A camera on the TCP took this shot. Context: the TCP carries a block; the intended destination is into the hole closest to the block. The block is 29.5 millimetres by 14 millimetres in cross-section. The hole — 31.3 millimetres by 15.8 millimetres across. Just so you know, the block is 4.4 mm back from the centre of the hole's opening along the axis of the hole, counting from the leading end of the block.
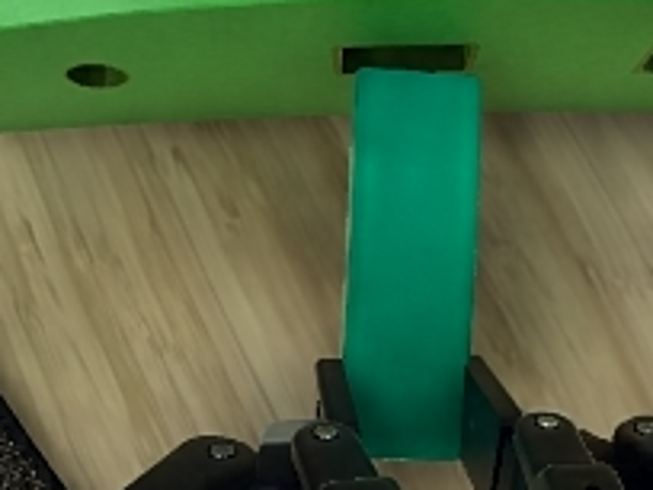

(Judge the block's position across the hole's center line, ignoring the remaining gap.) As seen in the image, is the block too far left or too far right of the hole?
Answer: Too far right
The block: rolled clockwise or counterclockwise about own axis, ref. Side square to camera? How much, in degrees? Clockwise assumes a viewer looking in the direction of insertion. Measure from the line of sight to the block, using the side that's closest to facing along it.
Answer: clockwise, 9.3°
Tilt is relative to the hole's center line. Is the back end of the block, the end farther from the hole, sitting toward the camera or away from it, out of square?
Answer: Away from it
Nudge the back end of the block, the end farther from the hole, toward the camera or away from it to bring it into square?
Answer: Toward the camera
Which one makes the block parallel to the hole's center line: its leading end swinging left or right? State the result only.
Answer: left
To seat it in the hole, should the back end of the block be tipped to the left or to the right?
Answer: right
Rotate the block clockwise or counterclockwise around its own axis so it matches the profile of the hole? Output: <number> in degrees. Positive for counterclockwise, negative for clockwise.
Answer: +6.6
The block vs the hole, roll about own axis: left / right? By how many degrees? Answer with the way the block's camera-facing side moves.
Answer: right, 6.6°
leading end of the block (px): (415, 76)
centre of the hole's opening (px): (404, 59)
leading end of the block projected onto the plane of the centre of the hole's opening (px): (414, 59)
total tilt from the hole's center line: 9.4°
